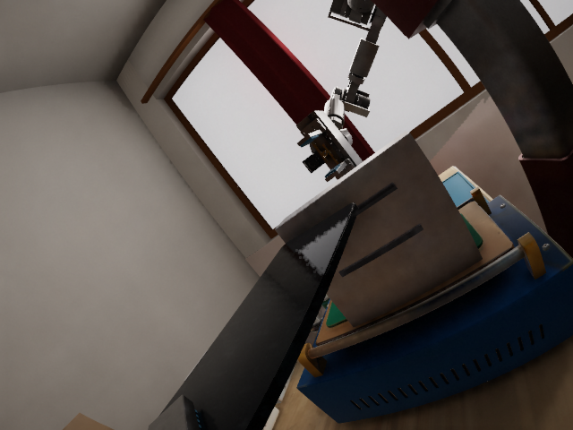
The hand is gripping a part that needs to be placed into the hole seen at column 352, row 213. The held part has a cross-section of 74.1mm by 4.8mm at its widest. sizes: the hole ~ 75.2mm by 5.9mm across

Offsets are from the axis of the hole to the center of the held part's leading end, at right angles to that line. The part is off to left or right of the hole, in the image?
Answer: Left

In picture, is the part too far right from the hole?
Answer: No

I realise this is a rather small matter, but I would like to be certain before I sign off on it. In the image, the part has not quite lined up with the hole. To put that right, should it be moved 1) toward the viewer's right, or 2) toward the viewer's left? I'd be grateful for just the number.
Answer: 1

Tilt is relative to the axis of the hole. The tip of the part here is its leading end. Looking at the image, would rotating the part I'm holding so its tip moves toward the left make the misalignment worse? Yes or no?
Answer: No

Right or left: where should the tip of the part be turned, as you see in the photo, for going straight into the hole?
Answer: left

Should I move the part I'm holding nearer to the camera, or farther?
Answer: I should move it nearer.

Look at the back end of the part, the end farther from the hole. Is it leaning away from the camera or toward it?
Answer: Away

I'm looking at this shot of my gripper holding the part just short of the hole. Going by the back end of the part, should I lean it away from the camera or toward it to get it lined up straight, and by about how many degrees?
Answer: Toward the camera, 12°
